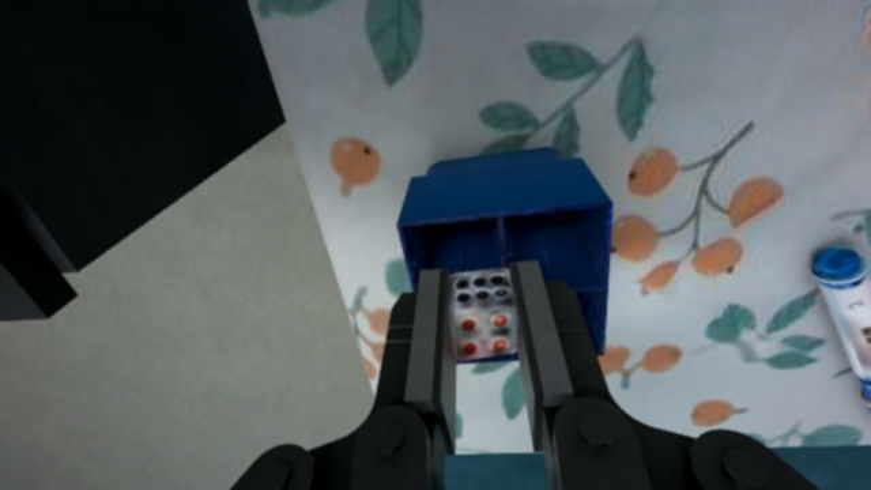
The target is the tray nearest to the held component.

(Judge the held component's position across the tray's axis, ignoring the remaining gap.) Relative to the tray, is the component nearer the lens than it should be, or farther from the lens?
Nearer
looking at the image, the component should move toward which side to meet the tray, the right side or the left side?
the left side
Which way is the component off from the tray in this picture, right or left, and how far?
Right, 7 mm
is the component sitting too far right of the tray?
yes
